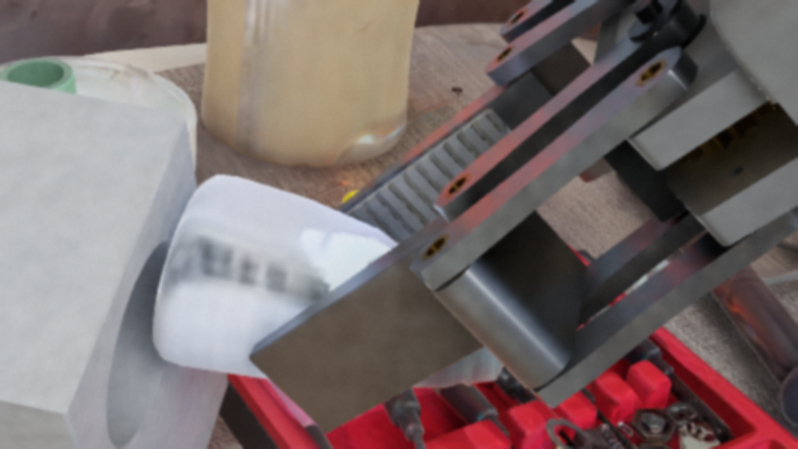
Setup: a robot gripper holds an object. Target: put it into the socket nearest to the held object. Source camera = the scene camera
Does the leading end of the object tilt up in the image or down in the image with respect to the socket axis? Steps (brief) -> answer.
Leading end at [184, 263]
20 mm back along its center line: [272, 287]
If it were straight, that would be at [273, 281]
The difference has a component of 6.2 px down in the image
At about 4.6 px/mm, that's 6.2 / 4.6 = 1.3 mm
Its rear end leans asin(1.3 / 20) = 4° that way, so its leading end points up in the image
=> Up
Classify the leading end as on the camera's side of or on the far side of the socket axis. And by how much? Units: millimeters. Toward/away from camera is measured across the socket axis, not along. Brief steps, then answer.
Leading end at [184, 263], socket at [145, 342]
Gap along the axis ≈ 1.3 mm
Pushed straight in, it lands at [178, 262]
Its miss has a component of 15.2 px away from the camera
Scale that way ≈ 1.23 px/mm
Offset = 15.2 / 1.23 = 12.4 mm
=> Far side, 12.4 mm
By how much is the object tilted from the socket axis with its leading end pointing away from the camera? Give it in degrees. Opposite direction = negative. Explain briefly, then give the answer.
If it were straight, the object would be seen about 76° from end-on
It's seen about 78° from end-on
Its rear end leans 78 - 76 = 2° away from the camera, so its leading end points towards the camera
=> -2
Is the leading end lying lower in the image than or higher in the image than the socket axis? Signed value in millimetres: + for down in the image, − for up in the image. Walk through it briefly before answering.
Leading end at [184, 263], socket at [145, 342]
Gap along the axis ≈ 1.3 mm
Pushed straight in, it lands at [178, 262]
Its miss has a component of 84.9 px up in the image
Scale that way ≈ 4.7 px/mm
Offset = 84.9 / 4.7 = 18.1 mm
=> -18.1
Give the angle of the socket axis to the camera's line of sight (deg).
75°
